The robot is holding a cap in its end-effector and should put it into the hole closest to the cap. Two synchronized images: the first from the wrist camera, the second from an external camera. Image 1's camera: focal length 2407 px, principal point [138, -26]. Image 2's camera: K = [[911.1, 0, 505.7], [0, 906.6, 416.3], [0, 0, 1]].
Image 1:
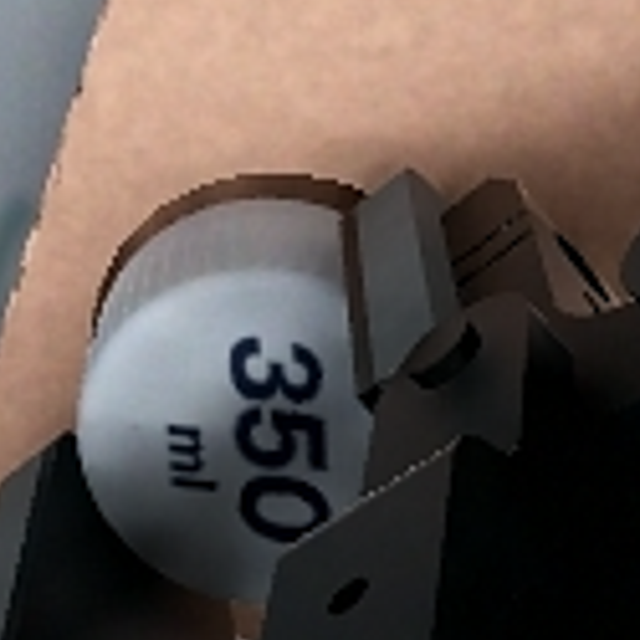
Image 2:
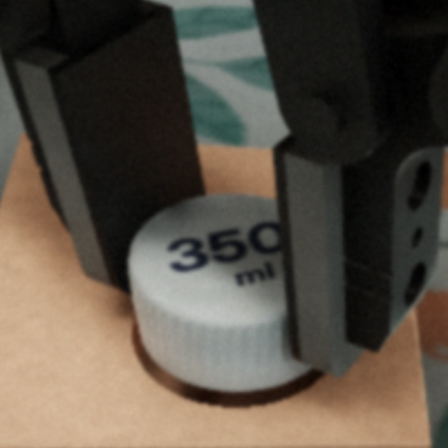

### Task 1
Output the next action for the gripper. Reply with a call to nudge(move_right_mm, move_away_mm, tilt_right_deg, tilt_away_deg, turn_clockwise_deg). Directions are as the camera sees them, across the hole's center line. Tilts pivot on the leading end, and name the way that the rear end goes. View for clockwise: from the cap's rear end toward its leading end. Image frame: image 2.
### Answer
nudge(-0.2, 0.5, 1, -1, 0)
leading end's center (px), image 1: [272, 362]
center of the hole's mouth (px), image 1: [280, 349]
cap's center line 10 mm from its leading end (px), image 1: [266, 419]
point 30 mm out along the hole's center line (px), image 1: [251, 538]
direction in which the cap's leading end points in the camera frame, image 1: [0.10, -0.30, 0.95]
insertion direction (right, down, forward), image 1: [0.13, -0.31, 0.94]
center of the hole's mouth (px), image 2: [239, 329]
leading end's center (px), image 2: [240, 322]
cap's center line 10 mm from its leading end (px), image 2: [237, 274]
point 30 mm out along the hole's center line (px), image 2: [230, 174]
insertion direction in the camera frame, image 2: [-0.18, 0.62, 0.76]
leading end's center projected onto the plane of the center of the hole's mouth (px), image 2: [241, 332]
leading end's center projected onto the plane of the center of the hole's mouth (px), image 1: [274, 350]
